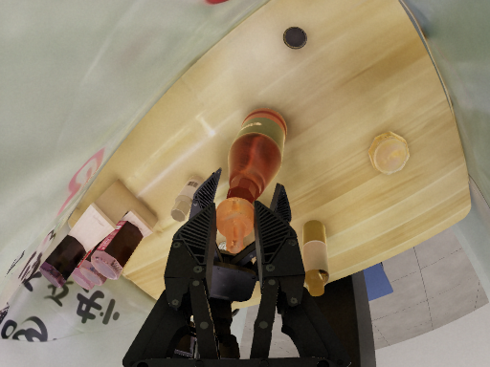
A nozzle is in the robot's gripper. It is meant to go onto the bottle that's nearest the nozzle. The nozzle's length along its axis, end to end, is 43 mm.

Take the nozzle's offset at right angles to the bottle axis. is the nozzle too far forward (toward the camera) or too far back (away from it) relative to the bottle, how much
too far back, 2.3 mm
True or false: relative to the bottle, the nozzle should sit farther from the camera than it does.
False
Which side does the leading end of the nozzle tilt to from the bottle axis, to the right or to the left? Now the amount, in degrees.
10.5° left
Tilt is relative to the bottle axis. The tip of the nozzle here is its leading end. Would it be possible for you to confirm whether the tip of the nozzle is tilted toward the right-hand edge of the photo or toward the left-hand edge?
It is tilted toward the left-hand edge.
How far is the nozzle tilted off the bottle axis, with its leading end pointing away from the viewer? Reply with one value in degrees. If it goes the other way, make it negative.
4.5
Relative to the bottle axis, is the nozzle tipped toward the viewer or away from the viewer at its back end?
toward
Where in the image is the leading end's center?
(235, 213)
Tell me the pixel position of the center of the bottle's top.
(239, 198)
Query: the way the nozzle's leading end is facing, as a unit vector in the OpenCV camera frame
[-0.02, -0.51, 0.86]
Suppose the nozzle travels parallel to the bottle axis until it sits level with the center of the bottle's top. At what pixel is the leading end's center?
(239, 200)
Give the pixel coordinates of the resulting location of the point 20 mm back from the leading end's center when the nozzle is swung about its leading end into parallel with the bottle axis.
(229, 229)
